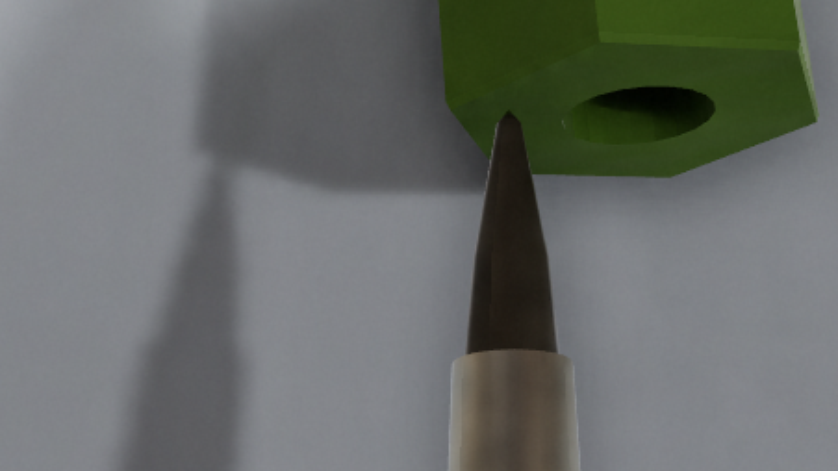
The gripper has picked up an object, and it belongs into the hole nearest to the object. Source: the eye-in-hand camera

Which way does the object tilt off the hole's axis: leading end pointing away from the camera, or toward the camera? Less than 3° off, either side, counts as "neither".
neither

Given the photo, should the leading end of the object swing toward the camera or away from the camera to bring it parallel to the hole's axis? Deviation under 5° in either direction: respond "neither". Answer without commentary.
neither

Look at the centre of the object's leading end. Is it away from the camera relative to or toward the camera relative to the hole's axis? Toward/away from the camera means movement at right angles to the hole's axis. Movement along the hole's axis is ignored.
Toward

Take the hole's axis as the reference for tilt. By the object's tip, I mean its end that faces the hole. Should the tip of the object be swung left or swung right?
It should be swung left.

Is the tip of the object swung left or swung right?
It's swung right.
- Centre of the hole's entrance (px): x=638, y=116
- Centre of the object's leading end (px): x=508, y=109
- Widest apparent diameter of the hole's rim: 153 px
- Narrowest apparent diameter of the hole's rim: 56 px
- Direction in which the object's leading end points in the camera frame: [0.00, -0.92, 0.39]
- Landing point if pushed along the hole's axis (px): x=507, y=92
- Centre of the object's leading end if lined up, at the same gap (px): x=640, y=132
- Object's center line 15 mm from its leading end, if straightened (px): x=528, y=333
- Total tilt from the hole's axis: 4°
